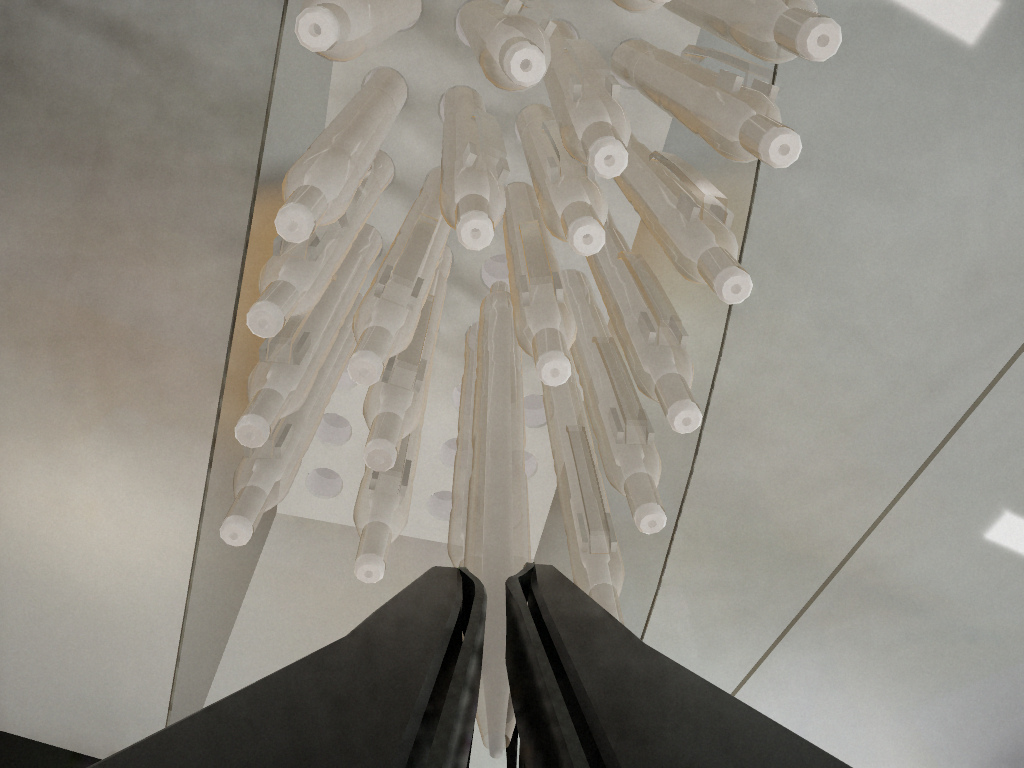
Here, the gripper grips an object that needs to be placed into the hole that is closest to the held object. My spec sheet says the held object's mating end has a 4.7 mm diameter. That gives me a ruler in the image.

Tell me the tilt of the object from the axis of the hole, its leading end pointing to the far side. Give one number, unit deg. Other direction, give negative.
2
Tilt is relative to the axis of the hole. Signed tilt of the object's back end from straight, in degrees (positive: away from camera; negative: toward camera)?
-2°
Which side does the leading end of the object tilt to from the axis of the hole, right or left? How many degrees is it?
0°
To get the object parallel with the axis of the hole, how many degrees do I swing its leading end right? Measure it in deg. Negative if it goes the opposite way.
0
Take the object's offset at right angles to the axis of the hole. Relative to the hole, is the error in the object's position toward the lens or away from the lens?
Away from the lens
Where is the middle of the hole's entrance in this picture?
(501, 274)
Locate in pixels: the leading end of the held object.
(500, 287)
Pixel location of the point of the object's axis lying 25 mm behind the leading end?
(499, 326)
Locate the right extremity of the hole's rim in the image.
(521, 274)
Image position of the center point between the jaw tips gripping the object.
(497, 627)
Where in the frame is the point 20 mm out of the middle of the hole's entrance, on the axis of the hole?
(500, 306)
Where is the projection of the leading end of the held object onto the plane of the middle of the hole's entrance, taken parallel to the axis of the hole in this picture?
(500, 287)
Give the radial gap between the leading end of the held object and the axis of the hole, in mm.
3
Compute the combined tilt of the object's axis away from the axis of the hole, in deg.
2
